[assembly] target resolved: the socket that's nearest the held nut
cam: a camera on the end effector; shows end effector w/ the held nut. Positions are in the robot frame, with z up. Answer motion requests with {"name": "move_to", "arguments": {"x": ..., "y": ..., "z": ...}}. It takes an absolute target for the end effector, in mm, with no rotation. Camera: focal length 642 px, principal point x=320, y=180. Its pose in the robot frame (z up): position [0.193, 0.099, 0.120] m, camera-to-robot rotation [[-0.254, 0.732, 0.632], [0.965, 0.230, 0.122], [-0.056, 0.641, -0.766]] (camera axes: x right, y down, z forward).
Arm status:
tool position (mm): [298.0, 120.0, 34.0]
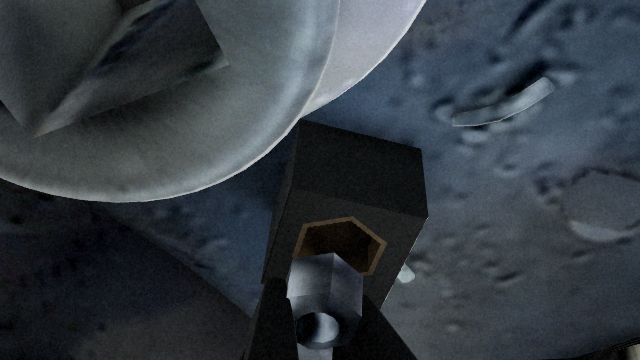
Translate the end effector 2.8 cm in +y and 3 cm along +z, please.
{"name": "move_to", "arguments": {"x": 298.0, "y": 148.0, "z": 64.0}}
